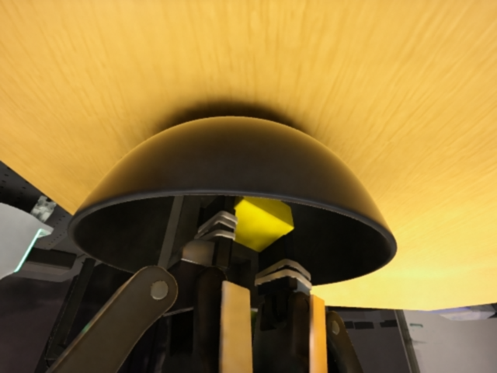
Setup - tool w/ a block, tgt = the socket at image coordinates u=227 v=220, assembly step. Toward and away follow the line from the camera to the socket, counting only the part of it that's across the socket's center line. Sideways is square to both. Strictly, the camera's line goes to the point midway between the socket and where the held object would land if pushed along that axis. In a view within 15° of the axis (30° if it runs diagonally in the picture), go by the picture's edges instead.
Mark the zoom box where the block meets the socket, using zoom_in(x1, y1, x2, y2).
zoom_in(160, 180, 290, 310)
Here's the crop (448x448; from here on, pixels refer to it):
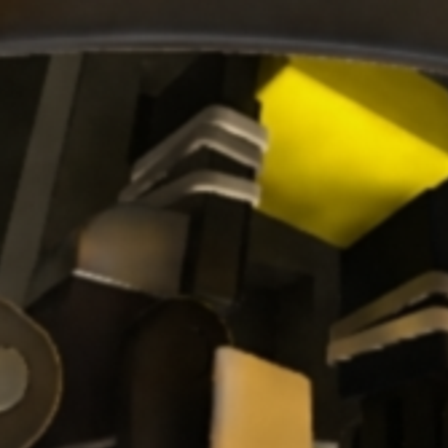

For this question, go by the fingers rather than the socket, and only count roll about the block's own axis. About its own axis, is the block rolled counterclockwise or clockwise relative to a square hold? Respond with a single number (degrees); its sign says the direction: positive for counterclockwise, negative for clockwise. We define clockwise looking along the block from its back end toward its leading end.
-5

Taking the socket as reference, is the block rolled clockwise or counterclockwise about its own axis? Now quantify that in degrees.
clockwise, 7°

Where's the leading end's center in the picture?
[267, 175]

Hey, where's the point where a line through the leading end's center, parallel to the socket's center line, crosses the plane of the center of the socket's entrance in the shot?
[226, 200]

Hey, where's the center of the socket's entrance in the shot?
[232, 137]

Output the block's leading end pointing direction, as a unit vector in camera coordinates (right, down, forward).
[-0.61, 0.59, 0.53]

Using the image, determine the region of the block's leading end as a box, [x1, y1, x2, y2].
[174, 97, 346, 252]

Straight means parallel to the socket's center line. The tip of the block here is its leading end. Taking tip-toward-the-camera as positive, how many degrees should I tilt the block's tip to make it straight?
-15 degrees

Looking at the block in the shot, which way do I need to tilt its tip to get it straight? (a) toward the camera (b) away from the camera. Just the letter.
b

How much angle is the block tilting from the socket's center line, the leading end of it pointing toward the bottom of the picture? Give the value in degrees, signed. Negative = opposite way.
5

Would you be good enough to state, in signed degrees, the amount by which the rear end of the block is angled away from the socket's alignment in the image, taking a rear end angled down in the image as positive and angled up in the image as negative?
-5°

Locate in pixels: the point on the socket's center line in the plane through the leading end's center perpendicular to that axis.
[271, 108]

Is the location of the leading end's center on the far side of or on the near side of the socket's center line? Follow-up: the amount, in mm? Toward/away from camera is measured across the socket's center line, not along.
near side, 8.3 mm
